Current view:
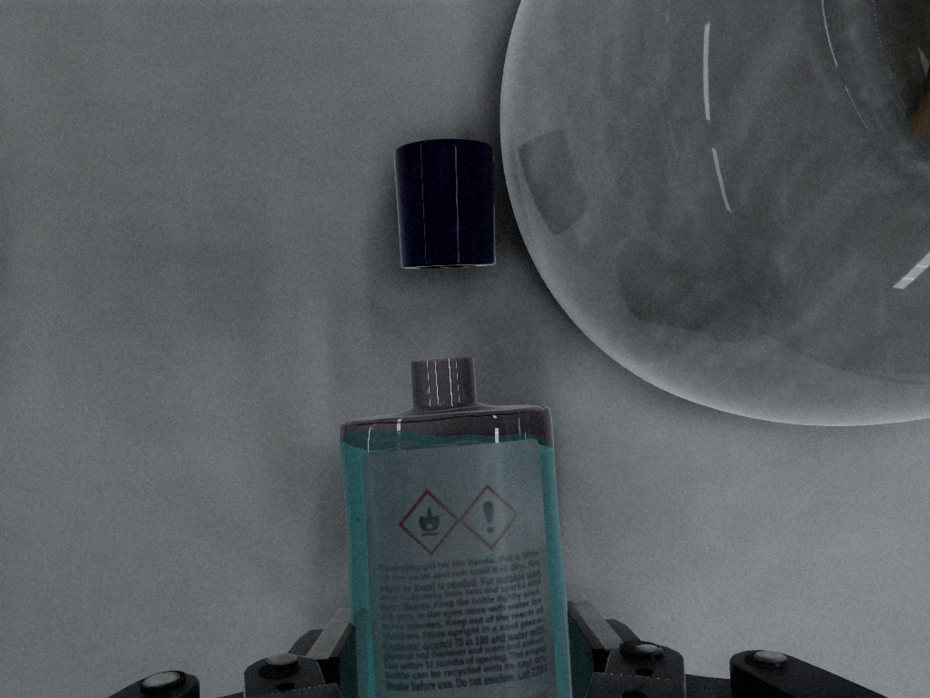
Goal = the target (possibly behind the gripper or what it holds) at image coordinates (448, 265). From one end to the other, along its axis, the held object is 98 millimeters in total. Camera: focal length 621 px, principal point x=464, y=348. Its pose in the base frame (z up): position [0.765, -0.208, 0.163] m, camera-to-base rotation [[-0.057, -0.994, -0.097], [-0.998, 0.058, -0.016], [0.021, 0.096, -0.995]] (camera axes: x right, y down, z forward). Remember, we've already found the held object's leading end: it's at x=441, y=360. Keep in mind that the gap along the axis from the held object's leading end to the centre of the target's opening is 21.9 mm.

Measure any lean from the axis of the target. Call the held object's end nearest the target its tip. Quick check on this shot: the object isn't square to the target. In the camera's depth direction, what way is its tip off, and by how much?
Away from the camera, 8.5°

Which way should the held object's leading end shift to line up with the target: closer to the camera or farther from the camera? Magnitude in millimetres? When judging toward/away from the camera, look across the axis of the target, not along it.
Hard to tell from this view: probably between 14.0 mm closer and 10.0 mm farther. I'd look again from closer, or from another side.

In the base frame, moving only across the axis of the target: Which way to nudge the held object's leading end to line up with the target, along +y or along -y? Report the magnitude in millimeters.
-y, 2.9 mm

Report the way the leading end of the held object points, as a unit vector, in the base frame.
[0.99, 0.02, -0.15]

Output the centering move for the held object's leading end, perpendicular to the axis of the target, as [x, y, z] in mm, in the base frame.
[0.0, -2.9, -2.5]

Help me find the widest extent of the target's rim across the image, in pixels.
64 px

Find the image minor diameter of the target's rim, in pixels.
3 px

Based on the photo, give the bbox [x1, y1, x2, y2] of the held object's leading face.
[409, 357, 473, 362]

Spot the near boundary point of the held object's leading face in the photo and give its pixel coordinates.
x=441, y=358

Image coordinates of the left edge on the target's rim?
x=415, y=267

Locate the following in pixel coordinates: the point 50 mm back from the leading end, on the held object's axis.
x=457, y=576

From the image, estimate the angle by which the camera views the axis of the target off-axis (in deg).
87.8 degrees

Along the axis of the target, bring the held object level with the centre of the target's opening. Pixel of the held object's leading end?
x=436, y=266

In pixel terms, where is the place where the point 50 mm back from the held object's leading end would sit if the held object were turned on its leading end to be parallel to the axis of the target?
x=454, y=564
